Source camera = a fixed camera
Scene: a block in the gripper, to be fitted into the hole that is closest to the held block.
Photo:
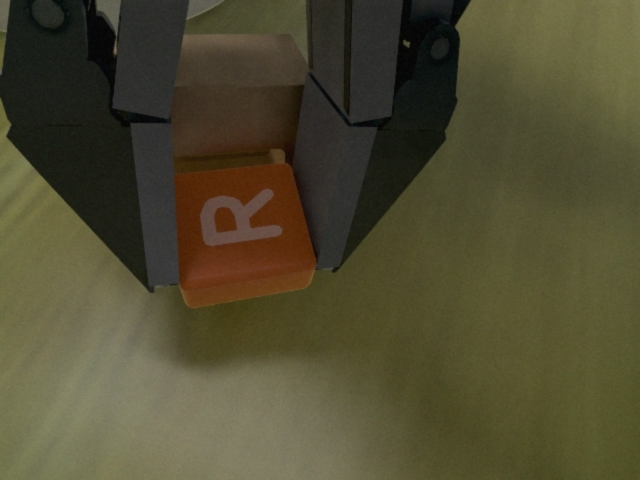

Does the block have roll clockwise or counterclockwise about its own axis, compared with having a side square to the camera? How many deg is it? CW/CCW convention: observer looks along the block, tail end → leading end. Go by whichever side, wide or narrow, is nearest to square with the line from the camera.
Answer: Clockwise, 4°
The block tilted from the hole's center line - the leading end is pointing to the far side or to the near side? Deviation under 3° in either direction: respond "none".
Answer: Near side
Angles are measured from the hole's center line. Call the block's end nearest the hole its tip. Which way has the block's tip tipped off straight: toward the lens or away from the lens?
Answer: Toward the lens, by 15°.
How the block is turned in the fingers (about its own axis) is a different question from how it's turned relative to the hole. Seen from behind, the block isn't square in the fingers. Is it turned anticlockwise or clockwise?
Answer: anticlockwise
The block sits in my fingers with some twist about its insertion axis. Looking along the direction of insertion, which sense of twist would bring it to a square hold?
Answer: Clockwise
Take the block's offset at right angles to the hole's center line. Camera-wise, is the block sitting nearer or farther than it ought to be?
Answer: nearer
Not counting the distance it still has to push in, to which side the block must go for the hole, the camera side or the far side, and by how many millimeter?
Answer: To the far side, 3.3 mm.
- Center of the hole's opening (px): (228, 176)
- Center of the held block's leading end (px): (231, 181)
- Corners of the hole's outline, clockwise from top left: (163, 157), (285, 147), (282, 191), (171, 203)
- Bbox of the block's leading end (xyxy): [166, 159, 290, 203]
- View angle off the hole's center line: 39°
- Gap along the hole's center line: 6.8 mm
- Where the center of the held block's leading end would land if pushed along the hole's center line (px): (227, 166)
